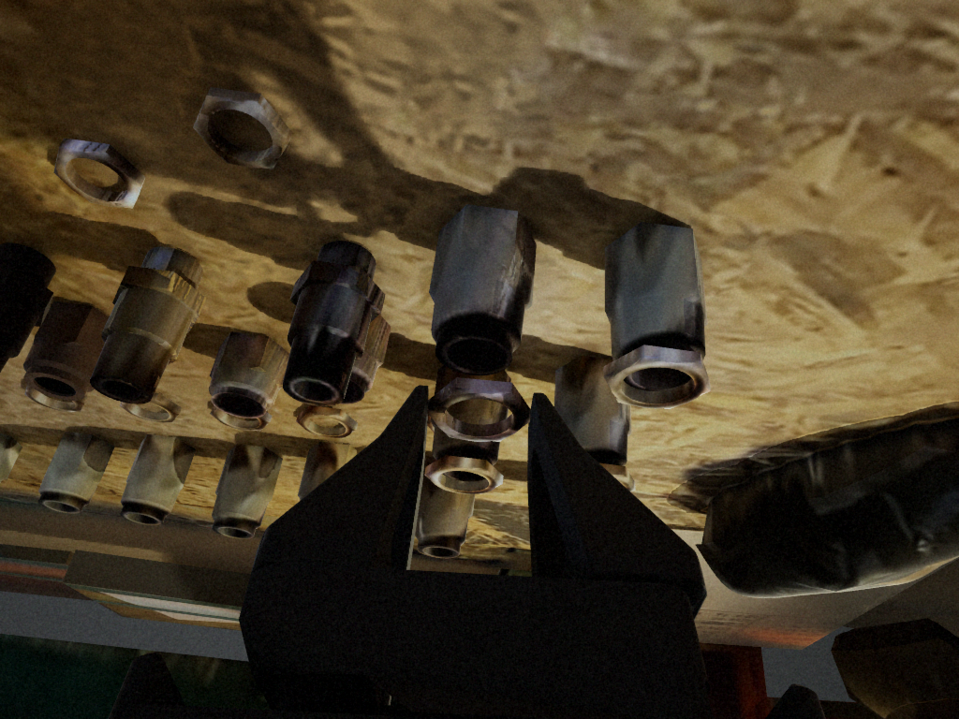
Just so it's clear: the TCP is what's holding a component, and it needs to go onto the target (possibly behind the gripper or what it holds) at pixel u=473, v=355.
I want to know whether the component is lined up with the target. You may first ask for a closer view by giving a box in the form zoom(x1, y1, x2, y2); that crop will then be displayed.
zoom(380, 280, 560, 460)
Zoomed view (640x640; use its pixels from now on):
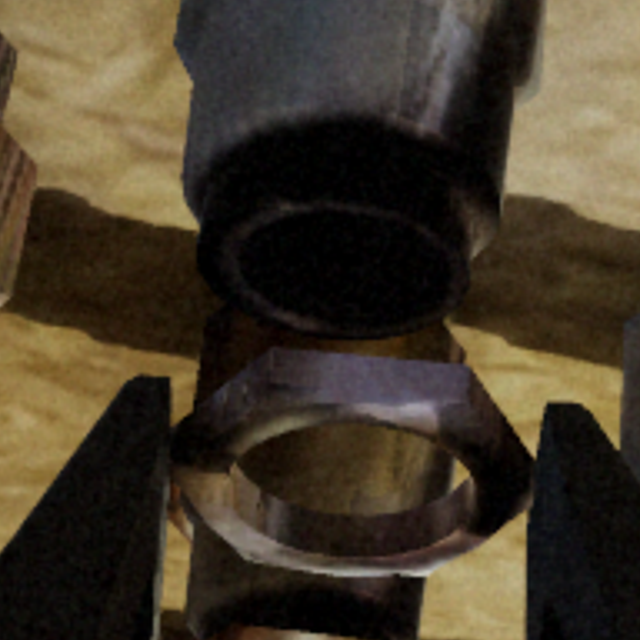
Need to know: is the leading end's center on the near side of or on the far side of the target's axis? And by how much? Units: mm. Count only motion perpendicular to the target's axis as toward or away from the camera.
far side, 8.5 mm
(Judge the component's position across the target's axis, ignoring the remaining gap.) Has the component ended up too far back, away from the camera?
Yes
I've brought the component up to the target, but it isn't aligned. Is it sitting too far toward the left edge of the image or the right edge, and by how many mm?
The right edge, 3.2 mm
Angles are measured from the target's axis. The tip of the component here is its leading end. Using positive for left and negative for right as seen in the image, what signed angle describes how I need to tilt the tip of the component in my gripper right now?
-3°
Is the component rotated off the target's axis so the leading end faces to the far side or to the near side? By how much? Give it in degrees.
far side, 5 degrees
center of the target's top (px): x=332, y=269
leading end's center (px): x=353, y=449
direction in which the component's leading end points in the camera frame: [0.04, -0.80, 0.60]
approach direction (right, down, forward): [0.10, -0.84, 0.53]
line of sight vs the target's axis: 58 degrees
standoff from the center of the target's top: 10.8 mm
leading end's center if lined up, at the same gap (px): x=317, y=391
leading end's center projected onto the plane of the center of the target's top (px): x=366, y=330
